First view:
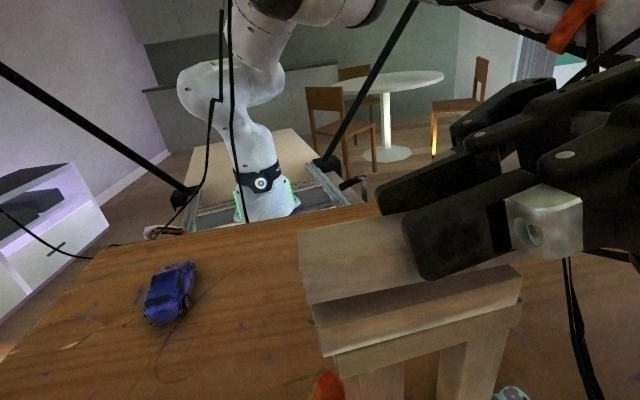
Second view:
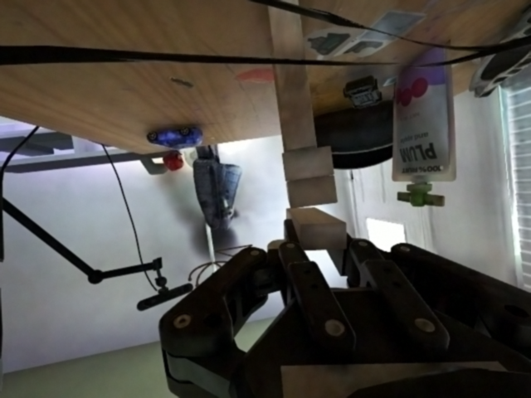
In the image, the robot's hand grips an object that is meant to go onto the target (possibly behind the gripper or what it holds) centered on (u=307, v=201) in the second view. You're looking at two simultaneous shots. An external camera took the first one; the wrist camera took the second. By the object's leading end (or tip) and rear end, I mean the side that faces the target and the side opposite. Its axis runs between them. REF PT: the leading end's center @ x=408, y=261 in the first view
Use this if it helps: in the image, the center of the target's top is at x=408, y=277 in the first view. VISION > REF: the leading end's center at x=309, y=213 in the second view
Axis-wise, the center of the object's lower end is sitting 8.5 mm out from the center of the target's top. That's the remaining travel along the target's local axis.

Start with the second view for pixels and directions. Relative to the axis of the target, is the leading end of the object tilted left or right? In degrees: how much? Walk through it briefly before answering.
Leading end at x=309, y=213
10 mm back along its center line: x=309, y=228
If it were straight, that would be at x=311, y=228
The difference has a component of 1.6 px left
At about 1.49 px/mm, that's 1.6 / 1.49 = 1.1 mm
Its rear end leans asin(1.1 / 10) = 6° that way, so its leading end points right
=> right, 6°

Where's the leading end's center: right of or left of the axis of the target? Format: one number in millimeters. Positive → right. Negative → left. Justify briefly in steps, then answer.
Leading end at x=309, y=213, target at x=307, y=201
Gap along the axis ≈ 8.5 mm
Pushed straight on, it lands at x=307, y=201
Its miss has a component of 0.6 px right
Scale that way ≈ 1.5 px/mm
Offset = 0.6 / 1.5 = 0.4 mm
=> 0.4

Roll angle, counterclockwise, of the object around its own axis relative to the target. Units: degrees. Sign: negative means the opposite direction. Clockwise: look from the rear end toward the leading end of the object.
-5

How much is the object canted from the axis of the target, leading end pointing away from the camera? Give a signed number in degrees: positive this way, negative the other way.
-1

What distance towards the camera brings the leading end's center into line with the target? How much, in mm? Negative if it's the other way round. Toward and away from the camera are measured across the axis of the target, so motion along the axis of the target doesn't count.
0.3
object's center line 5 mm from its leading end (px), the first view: x=407, y=249
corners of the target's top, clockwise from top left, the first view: x=304, y=279, x=478, y=236, x=526, y=276, x=316, y=332
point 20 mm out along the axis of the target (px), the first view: x=409, y=234
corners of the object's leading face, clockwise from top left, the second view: x=285, y=208, x=315, y=207, x=346, y=222, x=300, y=224
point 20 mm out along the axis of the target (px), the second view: x=311, y=230
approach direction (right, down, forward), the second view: [-0.14, -0.99, -0.04]
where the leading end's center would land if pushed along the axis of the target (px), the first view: x=408, y=278
